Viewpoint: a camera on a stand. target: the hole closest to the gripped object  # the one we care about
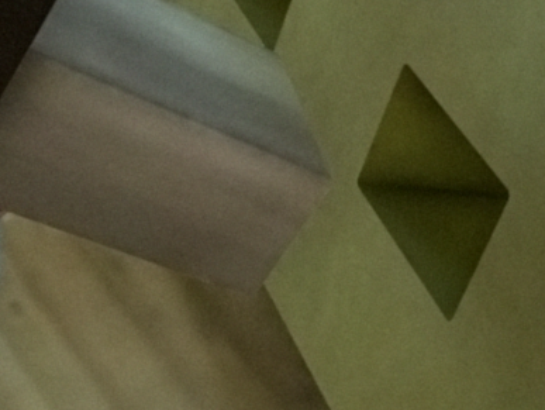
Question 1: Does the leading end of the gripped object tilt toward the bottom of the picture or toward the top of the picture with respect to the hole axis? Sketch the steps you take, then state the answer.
Leading end at [267, 171]
20 mm back along its center line: [84, 94]
If it were straight, that would be at [70, 152]
The difference has a component of 58.6 px toward the top of the picture
At about 10.96 px/mm, that's 58.6 / 10.96 = 5.3 mm
Its back end leans asin(5.3 / 20) = 15° that way, so its leading end points toward the bottom of the picture
Final answer: Down

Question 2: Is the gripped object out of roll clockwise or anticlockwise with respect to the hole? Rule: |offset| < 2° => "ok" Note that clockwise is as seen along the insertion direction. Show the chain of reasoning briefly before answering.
Across its leading end, its midline runs from [230, 227] to [307, 113]
Matched to the hole, that would run from [230, 228] to [306, 112]
So it's rolled about 1° clockwise
Final answer: ok
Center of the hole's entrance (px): [426, 187]

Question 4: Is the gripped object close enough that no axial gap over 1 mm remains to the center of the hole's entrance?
No
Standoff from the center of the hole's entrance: 18.7 mm
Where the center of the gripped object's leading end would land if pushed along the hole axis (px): [426, 186]
